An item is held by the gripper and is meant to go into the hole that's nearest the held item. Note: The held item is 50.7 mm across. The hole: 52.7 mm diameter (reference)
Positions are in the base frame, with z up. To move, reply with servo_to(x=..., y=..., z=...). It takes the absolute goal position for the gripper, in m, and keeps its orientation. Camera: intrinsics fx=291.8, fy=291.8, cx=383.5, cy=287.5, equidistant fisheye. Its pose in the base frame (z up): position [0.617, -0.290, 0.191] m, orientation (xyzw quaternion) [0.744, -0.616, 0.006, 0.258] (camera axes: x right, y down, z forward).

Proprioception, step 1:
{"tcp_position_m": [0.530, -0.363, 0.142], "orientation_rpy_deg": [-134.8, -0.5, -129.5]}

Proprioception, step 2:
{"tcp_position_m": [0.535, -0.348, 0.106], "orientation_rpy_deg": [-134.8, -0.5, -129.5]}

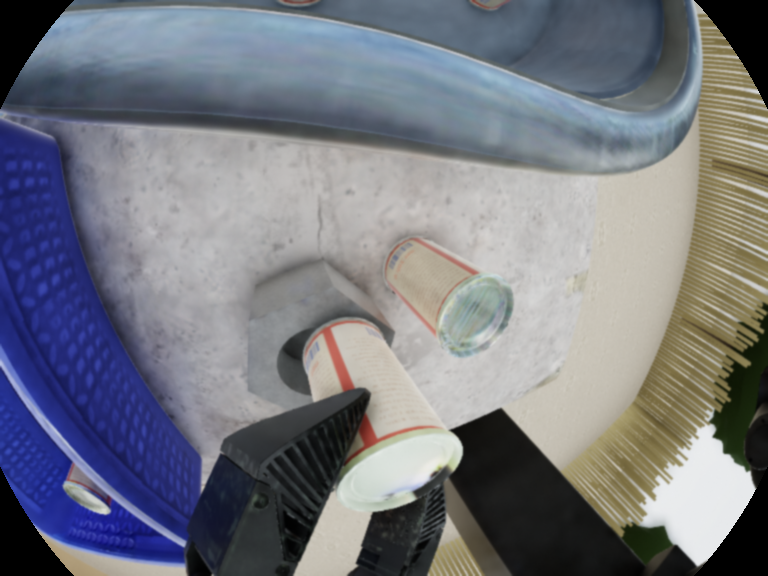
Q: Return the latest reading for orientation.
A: [-134.8, -0.5, -129.5]
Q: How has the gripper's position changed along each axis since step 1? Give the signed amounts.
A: [0.005, 0.015, -0.036]
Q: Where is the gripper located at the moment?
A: [0.535, -0.348, 0.106]
